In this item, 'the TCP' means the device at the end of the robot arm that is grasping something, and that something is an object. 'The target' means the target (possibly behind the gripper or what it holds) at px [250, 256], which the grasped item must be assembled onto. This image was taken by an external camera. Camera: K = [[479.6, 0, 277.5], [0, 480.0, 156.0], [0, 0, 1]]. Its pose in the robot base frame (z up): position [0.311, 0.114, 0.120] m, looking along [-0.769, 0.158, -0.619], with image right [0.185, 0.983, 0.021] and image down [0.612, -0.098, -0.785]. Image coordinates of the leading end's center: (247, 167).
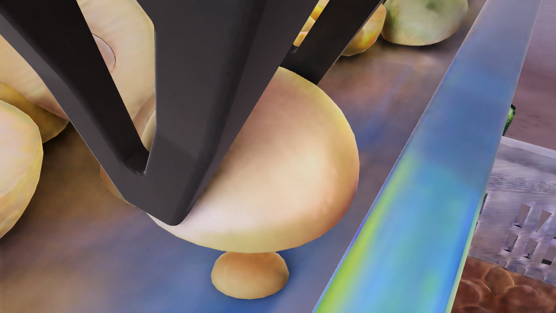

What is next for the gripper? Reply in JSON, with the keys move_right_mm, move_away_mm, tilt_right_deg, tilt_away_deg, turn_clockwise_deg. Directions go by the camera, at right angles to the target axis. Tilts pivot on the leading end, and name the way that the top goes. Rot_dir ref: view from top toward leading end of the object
{"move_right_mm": 0.1, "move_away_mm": -0.2, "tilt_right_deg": -2, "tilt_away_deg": 2, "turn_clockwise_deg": 0}

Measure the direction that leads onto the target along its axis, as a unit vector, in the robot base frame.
[0.00, 0.00, -1.00]

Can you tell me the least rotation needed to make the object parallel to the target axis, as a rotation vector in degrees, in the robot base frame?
[1, -2, 0]
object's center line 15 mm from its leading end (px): (248, 118)
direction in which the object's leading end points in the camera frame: [-0.05, 0.76, 0.64]
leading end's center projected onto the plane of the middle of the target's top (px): (249, 255)
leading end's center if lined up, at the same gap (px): (248, 167)
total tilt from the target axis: 2 degrees
